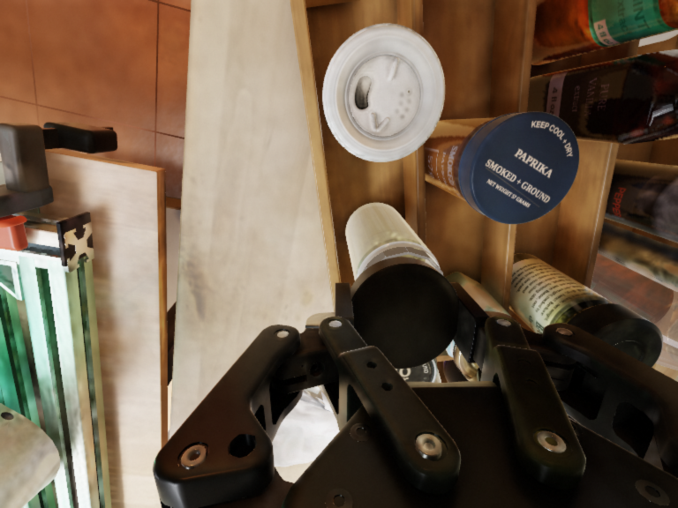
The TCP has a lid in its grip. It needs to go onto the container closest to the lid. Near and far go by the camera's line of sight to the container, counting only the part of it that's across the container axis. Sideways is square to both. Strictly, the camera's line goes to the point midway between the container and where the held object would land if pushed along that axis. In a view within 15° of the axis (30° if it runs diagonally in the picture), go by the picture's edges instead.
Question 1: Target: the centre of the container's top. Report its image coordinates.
(403, 291)
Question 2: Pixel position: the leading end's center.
(398, 307)
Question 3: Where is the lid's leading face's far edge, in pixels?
(417, 351)
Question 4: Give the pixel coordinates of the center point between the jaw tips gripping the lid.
(394, 297)
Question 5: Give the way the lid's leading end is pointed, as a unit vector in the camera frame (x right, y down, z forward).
[-0.04, -0.23, 0.97]
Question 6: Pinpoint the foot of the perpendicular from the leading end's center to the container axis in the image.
(410, 307)
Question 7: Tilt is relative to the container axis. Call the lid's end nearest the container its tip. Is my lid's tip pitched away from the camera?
Yes.
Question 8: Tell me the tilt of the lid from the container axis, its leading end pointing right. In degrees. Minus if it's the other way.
-3
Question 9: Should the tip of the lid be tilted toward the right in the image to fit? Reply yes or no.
yes
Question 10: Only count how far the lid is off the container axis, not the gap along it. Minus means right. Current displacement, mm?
5.4 mm
